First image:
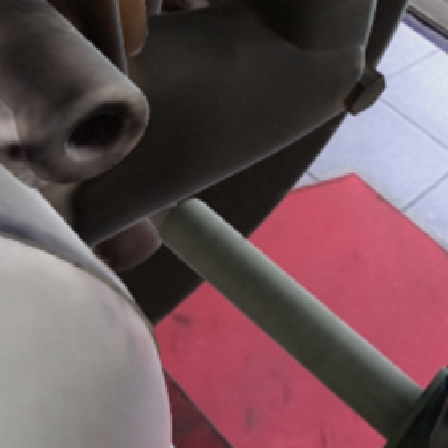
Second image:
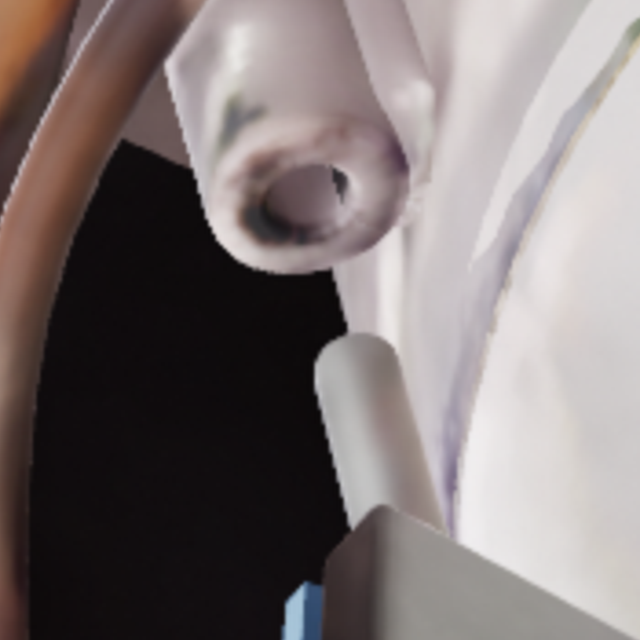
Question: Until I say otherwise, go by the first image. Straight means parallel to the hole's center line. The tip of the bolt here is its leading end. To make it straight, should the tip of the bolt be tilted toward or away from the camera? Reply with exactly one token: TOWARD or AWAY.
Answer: AWAY

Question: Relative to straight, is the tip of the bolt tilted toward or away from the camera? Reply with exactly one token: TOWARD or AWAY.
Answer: TOWARD

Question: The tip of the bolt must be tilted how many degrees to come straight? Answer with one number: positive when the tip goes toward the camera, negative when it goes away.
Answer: -7°

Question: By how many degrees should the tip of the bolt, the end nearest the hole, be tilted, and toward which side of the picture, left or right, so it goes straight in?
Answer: 4° to the right

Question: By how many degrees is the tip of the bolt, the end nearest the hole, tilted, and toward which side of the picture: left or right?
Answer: 4° to the left

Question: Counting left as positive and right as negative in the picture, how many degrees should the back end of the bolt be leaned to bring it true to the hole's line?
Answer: 4°
